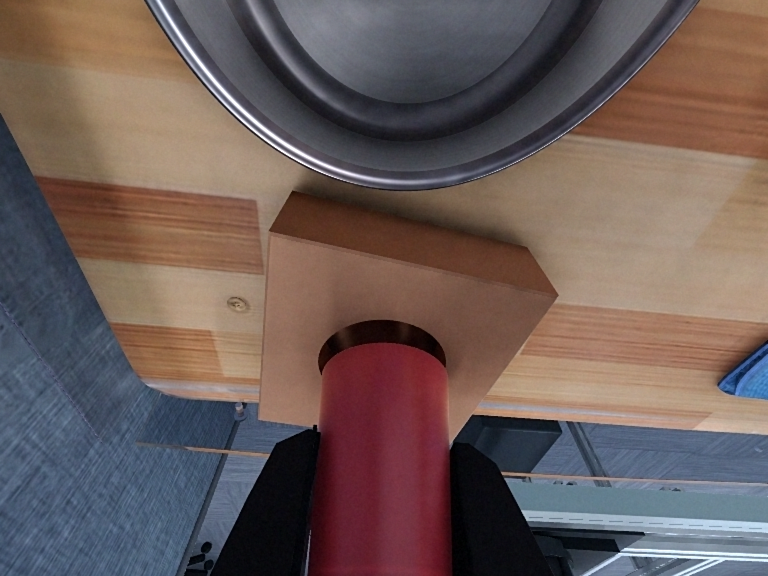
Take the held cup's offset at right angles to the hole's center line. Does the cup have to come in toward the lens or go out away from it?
in

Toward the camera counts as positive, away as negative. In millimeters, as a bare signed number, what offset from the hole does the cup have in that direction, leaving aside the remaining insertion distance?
-4

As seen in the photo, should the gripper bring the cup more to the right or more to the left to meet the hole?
It should bring it more to the left.

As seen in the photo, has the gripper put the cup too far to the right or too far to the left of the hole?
It has put it too far to the right.

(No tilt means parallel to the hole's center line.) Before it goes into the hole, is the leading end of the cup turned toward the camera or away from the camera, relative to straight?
toward

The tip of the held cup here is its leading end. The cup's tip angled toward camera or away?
toward
